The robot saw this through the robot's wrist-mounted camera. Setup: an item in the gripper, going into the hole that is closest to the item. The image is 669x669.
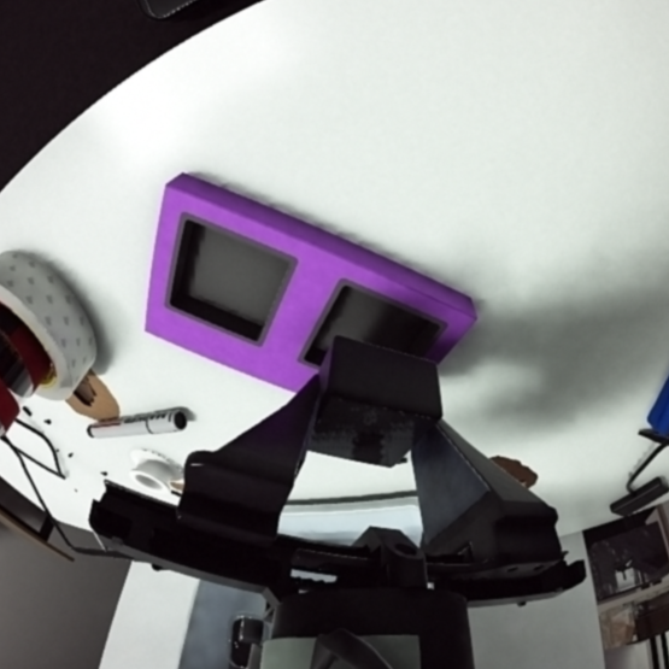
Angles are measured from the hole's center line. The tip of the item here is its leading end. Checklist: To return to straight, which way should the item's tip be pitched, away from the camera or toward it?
The tip should be pitched 4° away from the camera.
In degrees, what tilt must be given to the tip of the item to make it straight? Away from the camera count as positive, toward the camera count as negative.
+4°
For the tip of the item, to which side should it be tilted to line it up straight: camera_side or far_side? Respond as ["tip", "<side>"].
["tip", "far_side"]
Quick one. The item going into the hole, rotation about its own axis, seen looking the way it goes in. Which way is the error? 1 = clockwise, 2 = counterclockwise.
2
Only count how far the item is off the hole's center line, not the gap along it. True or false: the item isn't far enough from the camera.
False
